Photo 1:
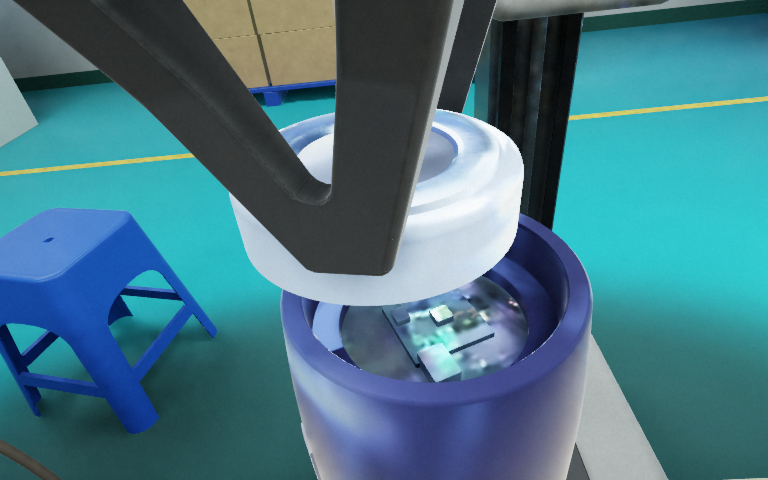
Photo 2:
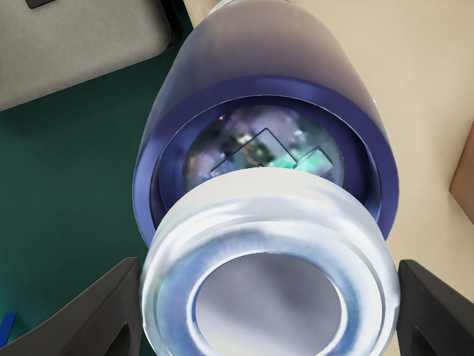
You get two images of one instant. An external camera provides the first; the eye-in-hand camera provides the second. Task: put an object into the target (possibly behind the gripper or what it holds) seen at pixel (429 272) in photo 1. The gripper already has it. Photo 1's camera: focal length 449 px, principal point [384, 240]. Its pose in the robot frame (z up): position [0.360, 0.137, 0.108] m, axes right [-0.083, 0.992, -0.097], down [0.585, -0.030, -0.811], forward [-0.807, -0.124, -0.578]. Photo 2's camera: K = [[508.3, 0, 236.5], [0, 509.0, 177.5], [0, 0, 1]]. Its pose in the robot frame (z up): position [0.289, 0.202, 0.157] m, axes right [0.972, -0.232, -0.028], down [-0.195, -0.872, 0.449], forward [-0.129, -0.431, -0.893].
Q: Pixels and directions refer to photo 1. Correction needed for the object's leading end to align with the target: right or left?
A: right
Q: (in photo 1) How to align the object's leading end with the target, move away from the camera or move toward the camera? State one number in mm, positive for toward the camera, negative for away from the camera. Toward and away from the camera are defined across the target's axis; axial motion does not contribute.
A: 3
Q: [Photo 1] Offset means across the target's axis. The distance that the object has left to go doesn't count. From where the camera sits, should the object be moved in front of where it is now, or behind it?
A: in front
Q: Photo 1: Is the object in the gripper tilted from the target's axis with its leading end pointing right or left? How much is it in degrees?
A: left, 1.7°
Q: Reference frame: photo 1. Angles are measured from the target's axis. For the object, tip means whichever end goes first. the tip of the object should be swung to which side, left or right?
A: right
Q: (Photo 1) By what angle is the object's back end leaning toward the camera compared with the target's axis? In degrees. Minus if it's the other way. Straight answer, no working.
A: -0.2
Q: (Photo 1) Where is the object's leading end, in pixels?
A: [379, 213]
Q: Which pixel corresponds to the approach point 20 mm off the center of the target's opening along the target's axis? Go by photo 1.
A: [426, 201]
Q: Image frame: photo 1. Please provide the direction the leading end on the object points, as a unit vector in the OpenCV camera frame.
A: [0.07, 0.82, 0.58]
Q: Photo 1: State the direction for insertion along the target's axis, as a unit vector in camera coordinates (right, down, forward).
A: [0.10, 0.81, 0.58]
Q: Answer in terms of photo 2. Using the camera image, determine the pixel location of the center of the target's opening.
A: [264, 206]
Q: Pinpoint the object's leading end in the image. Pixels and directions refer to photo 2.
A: [267, 276]
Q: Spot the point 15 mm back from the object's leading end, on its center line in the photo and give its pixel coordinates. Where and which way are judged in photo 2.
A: [267, 316]
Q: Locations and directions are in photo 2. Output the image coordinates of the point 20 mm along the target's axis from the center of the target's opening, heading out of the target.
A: [266, 249]
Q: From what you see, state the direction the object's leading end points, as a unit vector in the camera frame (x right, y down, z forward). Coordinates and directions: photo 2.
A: [0.04, -0.42, 0.90]
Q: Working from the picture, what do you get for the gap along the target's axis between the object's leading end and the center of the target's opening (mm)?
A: 16 mm
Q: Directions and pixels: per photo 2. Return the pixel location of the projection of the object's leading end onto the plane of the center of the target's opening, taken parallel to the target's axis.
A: [265, 240]
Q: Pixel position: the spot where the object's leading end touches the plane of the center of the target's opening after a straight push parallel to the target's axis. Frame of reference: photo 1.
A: [386, 268]
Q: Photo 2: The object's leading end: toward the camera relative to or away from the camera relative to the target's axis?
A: away
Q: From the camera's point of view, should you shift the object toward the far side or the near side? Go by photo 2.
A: The near side
